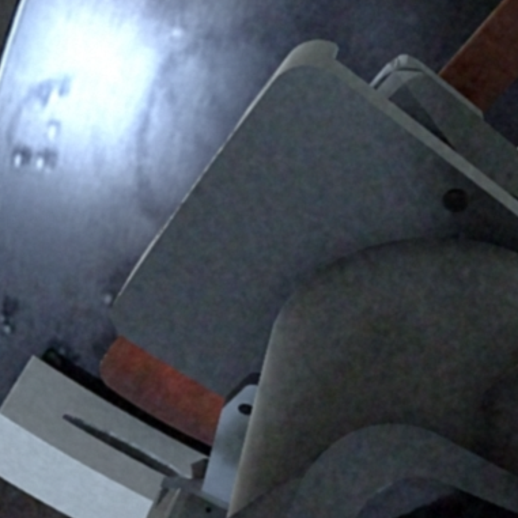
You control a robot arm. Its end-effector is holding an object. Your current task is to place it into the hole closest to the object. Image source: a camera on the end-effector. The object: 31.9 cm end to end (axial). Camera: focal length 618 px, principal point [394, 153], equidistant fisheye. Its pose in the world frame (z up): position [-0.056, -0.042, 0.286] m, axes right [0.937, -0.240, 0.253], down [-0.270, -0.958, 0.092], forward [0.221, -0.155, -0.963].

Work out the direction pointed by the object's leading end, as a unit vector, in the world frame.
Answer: [-0.71, -0.56, -0.42]
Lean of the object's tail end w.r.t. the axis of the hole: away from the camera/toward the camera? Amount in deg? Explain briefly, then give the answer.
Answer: Leading end at [159, 419]
50 mm back along its center line: [210, 365]
If it were straight, that would be at [211, 355]
The difference has a component of 8.1 px toward the camera
At about 1.5 px/mm, that's 8.1 / 1.5 = 5.4 mm
Its tail end leans asin(5.4 / 50) = 6° that way, so its leading end points away from the camera
=> 6° toward
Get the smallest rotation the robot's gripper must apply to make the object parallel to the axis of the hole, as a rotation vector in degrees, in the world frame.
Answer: [-4, 5, 1]
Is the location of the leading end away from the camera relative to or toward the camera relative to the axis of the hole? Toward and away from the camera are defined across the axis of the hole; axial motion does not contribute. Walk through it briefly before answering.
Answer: Leading end at [159, 419], hole at [138, 453]
Gap along the axis ≈ 19.1 mm
Pushed straight in, it lands at [143, 439]
Its miss has a component of 13.5 px away from the camera
Scale that way ≈ 1.53 px/mm
Offset = 13.5 / 1.53 = 8.8 mm
=> away
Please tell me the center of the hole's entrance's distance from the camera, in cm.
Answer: 30.3 cm
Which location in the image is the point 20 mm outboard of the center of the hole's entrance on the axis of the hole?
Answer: [155, 431]
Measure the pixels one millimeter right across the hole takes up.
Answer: 2.2
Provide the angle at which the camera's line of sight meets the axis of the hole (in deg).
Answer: 40
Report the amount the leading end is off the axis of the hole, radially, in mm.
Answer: 9.0
